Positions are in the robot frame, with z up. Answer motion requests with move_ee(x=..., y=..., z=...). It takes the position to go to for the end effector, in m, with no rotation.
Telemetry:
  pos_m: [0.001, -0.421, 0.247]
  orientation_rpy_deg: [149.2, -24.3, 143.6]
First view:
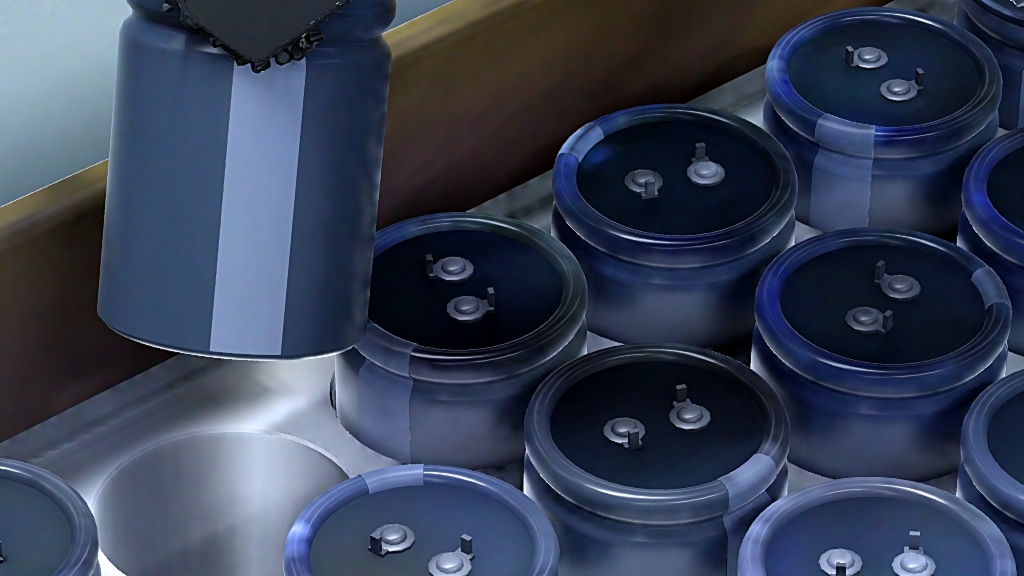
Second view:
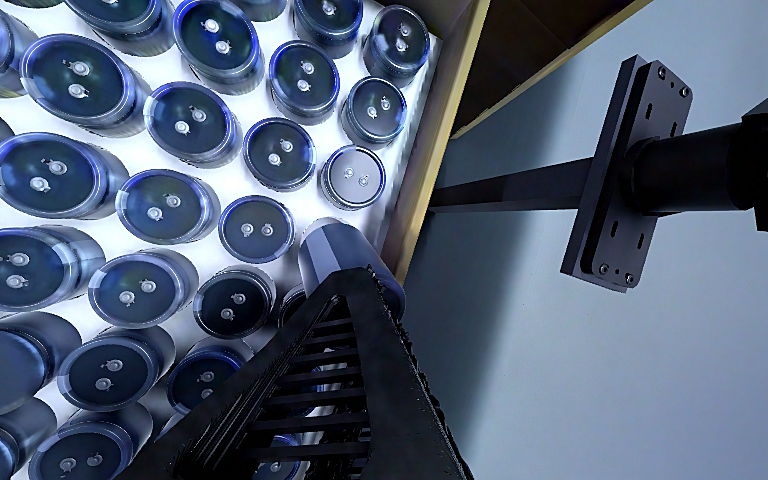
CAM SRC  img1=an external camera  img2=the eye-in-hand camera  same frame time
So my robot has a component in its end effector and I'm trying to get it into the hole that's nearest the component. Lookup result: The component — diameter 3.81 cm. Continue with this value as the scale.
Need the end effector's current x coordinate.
0.001 m

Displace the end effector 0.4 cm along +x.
move_ee(x=0.005, y=-0.421, z=0.247)
